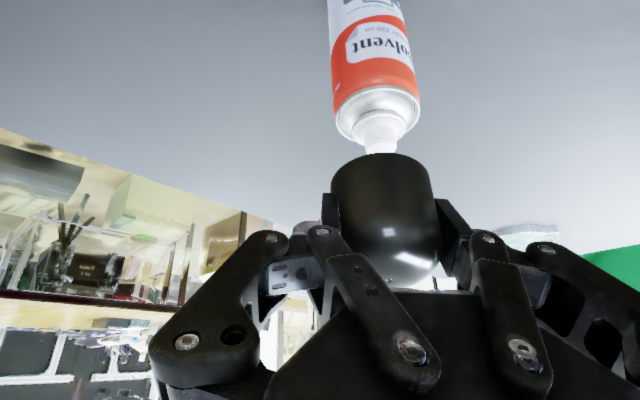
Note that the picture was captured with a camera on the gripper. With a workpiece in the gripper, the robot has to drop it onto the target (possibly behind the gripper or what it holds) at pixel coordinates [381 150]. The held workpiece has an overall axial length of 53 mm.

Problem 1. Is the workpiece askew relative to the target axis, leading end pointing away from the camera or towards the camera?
away
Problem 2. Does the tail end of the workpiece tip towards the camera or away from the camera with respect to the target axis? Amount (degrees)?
towards, 12°
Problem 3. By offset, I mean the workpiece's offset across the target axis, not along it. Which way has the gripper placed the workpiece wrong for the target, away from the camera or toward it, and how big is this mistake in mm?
Toward the camera, 3.1 mm.
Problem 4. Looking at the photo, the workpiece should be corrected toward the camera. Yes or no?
No
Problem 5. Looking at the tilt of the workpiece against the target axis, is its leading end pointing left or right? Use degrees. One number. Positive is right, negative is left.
1
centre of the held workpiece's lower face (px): (379, 187)
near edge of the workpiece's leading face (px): (374, 152)
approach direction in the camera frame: [-0.03, -0.90, 0.44]
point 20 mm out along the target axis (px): (385, 180)
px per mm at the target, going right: 1.8
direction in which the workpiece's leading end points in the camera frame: [0.03, -0.79, 0.61]
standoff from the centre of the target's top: 25.3 mm
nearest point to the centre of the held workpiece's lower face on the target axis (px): (386, 189)
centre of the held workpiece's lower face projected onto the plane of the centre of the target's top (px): (374, 148)
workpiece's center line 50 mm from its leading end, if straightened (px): (390, 281)
